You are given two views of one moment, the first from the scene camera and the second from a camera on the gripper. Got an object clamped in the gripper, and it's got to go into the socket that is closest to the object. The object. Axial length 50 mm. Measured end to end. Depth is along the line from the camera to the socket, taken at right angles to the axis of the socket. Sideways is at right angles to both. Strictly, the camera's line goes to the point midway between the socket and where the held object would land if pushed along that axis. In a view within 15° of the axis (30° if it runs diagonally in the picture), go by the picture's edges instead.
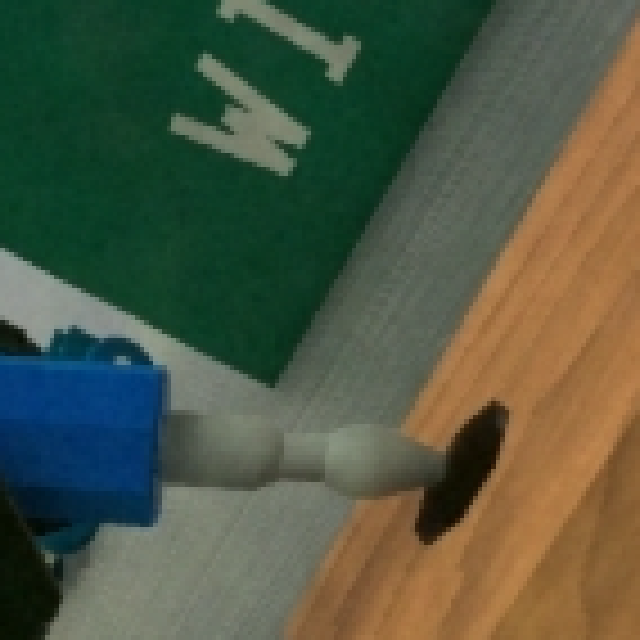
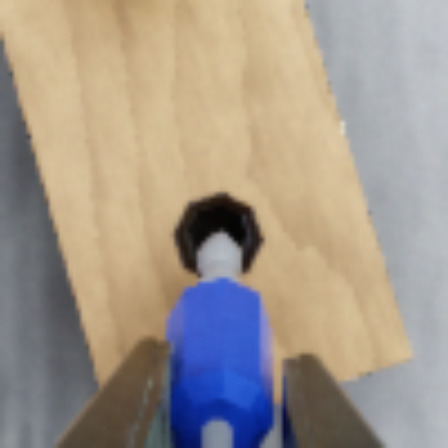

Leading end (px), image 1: (446, 468)
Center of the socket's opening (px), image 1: (459, 473)
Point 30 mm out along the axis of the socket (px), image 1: (1, 235)
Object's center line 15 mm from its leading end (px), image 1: (195, 449)
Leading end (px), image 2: (220, 238)
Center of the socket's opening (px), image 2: (218, 238)
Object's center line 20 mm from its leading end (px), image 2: (218, 338)
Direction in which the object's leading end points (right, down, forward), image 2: [-0.05, -0.27, 0.96]
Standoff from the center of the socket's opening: 1.0 mm
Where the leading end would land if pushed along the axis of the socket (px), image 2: (220, 237)
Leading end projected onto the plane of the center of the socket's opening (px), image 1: (460, 475)
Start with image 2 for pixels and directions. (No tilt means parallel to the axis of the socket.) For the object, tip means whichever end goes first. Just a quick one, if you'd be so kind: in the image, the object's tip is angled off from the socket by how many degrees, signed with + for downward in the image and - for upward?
-25°
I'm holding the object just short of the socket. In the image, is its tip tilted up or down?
Up
